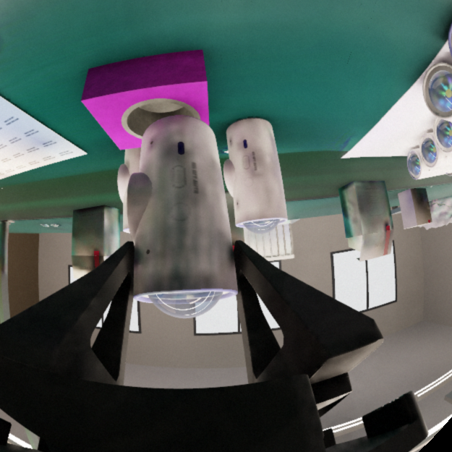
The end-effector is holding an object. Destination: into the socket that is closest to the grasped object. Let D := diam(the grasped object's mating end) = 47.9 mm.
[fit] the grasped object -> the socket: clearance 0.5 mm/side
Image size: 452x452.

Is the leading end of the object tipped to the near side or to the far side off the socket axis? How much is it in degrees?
Far side, 16 degrees
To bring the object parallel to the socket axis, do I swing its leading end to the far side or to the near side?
Near side
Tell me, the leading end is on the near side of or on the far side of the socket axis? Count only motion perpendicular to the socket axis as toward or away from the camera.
Near side
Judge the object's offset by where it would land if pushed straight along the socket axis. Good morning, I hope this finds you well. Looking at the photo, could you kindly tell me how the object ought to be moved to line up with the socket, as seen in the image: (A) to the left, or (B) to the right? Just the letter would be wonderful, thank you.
A
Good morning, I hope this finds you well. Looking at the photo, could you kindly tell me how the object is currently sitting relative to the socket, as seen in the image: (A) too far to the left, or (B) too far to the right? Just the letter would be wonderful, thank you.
B
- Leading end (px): (178, 142)
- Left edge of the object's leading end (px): (142, 143)
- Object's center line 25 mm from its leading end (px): (180, 173)
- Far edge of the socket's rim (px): (162, 139)
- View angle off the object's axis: 46 degrees
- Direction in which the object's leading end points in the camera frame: [-0.04, -0.85, 0.52]
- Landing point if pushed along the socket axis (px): (177, 116)
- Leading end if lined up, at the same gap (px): (160, 148)
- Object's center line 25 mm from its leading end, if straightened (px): (180, 178)
